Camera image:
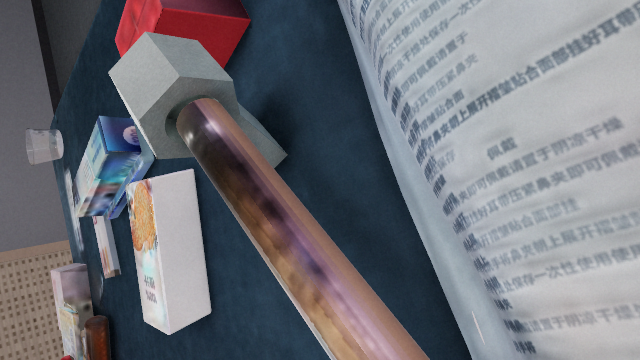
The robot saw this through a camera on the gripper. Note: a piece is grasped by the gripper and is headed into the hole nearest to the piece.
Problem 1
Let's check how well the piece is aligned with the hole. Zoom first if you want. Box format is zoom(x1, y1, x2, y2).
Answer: zoom(80, 50, 280, 250)
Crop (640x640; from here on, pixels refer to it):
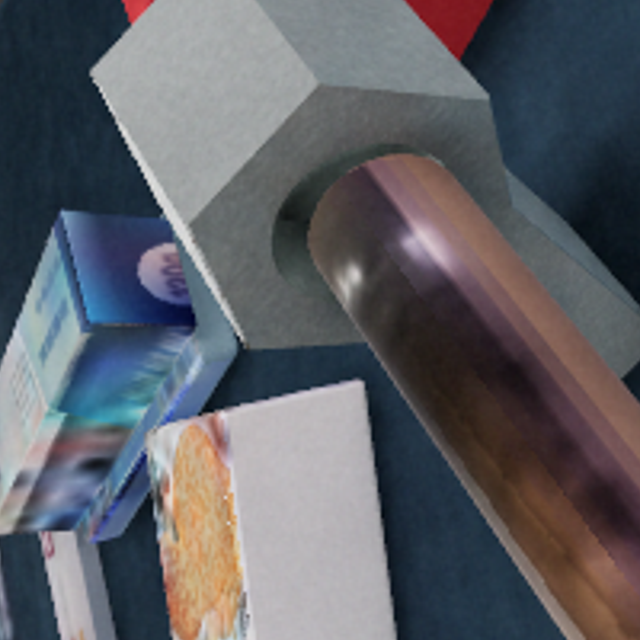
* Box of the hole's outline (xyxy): [271, 143, 456, 303]
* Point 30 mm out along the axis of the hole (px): x=462, y=354
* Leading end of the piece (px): x=384, y=219
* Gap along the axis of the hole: 0.4 mm
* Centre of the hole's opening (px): x=368, y=226
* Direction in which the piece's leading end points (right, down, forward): [-0.58, -0.65, 0.50]
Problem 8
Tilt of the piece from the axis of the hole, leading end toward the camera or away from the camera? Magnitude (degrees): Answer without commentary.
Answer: Away, 1 degree
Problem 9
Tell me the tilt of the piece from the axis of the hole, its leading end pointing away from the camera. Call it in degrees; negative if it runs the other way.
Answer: 1
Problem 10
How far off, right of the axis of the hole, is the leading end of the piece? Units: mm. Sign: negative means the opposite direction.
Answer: 2.5
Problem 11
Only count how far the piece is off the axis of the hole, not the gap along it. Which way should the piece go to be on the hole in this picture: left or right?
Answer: left
